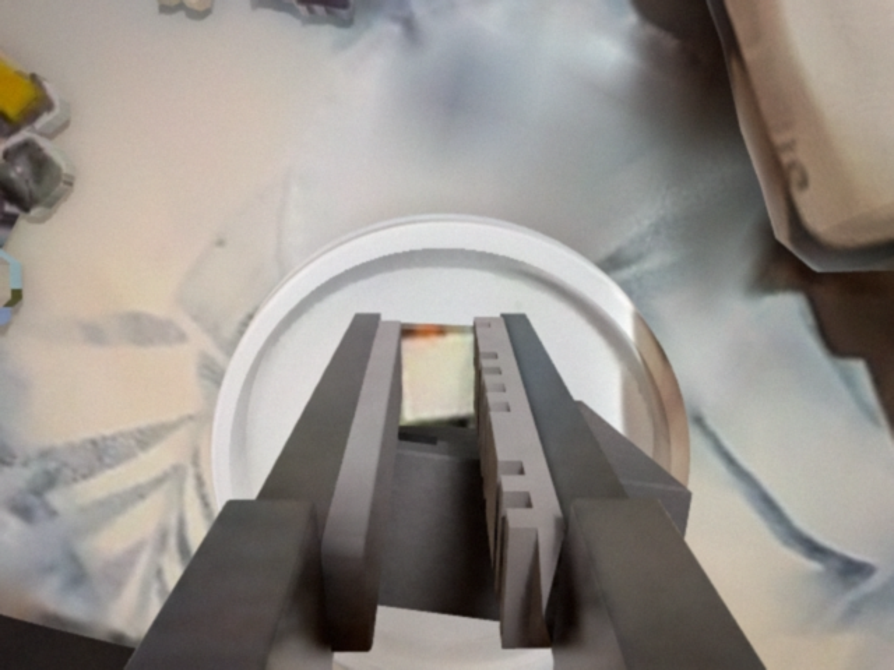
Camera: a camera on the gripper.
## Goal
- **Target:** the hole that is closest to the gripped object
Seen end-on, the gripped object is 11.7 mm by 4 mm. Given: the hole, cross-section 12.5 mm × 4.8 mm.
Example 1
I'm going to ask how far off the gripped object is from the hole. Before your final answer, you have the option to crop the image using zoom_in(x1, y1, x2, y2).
zoom_in(290, 270, 600, 580)
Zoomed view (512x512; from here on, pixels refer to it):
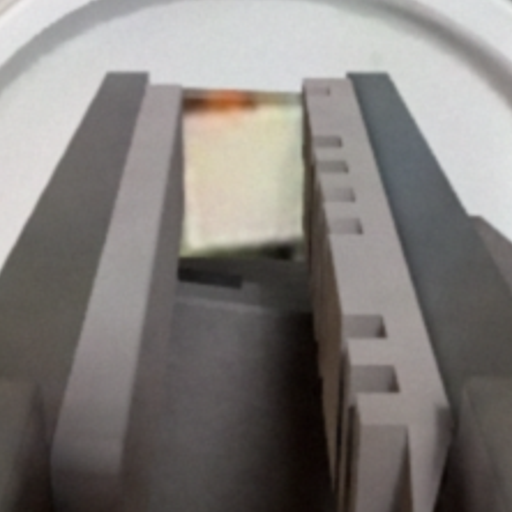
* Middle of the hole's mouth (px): (174, 273)
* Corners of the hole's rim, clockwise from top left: (111, 258), (242, 276), (240, 289), (102, 270)
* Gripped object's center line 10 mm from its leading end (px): (248, 142)
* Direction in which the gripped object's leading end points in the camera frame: [-0.05, 0.97, 0.23]
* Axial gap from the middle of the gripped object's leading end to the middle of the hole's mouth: 4 mm
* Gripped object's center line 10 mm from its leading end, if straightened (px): (258, 139)
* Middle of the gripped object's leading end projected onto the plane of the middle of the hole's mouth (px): (238, 289)
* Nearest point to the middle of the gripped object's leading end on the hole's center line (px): (179, 235)

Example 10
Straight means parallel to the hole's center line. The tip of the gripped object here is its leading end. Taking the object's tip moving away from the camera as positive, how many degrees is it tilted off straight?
9°

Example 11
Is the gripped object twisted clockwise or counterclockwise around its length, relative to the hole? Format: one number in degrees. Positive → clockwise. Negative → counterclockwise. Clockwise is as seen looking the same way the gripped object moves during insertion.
-3

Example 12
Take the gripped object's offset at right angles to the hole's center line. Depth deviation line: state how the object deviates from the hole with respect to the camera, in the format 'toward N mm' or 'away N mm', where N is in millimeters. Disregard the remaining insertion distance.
toward 3 mm

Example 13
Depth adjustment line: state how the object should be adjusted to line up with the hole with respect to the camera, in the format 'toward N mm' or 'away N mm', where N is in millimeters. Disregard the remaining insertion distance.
away 3 mm

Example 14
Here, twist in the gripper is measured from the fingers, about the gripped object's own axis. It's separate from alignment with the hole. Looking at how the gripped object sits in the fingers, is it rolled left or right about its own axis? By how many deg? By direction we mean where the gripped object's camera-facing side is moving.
0°

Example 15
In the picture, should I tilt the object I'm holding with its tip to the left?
Yes

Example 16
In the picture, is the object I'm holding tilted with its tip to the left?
No
